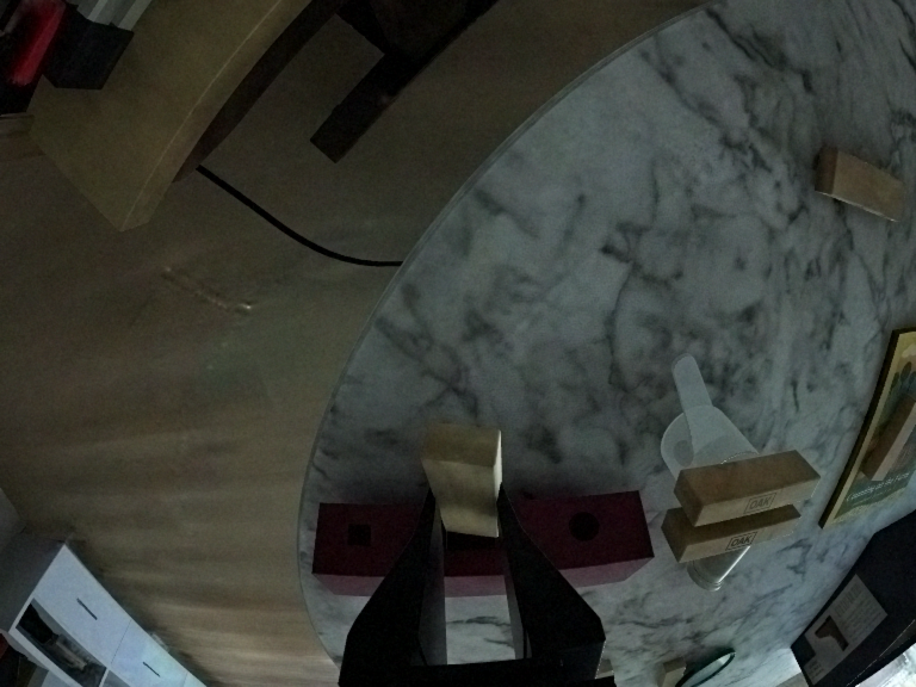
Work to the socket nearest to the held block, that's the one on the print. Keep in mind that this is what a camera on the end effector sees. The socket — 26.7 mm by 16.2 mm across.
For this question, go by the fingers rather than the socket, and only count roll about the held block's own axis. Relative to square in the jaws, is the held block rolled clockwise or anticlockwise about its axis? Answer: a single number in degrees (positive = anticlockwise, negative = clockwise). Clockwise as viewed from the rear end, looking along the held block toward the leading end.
-13
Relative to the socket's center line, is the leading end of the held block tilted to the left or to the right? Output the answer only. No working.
right
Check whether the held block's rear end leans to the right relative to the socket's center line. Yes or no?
no
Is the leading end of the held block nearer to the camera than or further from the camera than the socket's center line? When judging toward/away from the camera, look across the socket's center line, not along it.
further
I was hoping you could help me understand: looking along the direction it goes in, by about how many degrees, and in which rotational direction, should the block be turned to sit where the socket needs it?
12° counterclockwise
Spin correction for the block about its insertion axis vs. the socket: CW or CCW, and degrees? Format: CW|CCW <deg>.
CCW 12
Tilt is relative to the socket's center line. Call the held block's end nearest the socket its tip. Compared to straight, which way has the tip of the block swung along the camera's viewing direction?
Away from the camera
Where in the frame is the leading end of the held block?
(474, 521)
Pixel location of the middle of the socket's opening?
(473, 534)
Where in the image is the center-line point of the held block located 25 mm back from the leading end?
(470, 501)
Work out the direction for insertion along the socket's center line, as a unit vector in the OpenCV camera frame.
[-0.01, 0.69, 0.72]
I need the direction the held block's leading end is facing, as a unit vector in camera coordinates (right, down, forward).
[0.09, 0.67, 0.73]
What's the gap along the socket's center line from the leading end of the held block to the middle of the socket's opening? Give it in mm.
13.7 mm
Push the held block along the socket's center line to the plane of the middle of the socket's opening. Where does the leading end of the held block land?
(473, 530)
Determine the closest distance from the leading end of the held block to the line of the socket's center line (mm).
1.9
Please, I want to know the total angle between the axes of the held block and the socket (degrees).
6
